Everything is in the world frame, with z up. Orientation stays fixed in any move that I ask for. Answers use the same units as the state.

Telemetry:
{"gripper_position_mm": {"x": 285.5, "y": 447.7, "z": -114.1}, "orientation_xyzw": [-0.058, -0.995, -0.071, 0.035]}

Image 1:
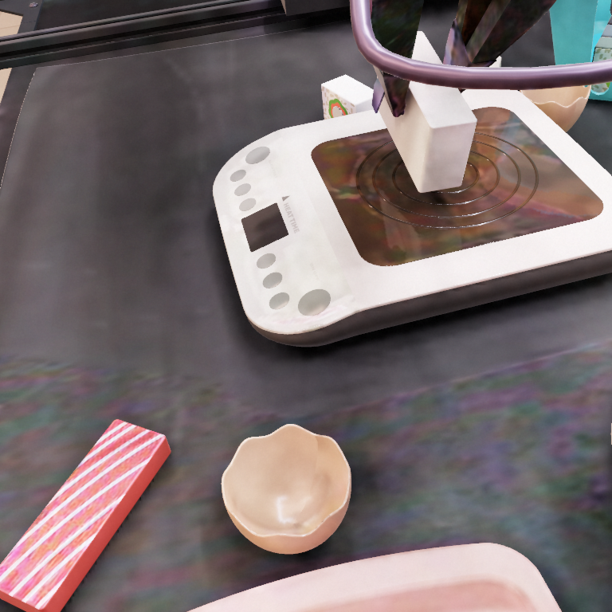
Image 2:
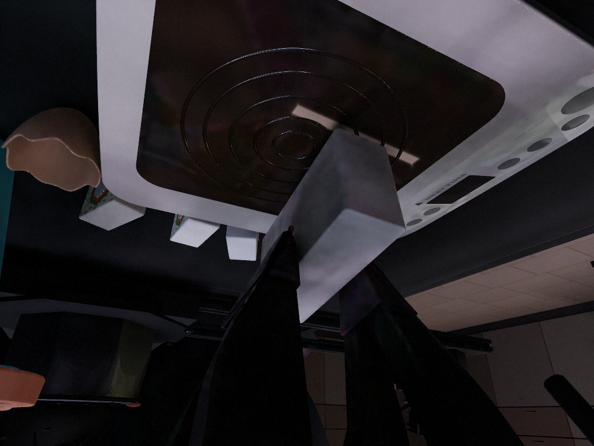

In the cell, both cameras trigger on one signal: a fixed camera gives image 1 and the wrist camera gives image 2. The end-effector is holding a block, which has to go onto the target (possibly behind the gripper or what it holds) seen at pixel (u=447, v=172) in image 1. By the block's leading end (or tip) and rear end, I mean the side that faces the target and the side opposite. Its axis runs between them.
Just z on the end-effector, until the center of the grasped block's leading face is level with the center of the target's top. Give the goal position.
{"x": 285.5, "y": 447.7, "z": -131.8}
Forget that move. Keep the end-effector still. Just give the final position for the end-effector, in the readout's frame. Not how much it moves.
{"x": 285.5, "y": 447.7, "z": -114.1}
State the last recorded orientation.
[-0.058, -0.995, -0.071, 0.035]
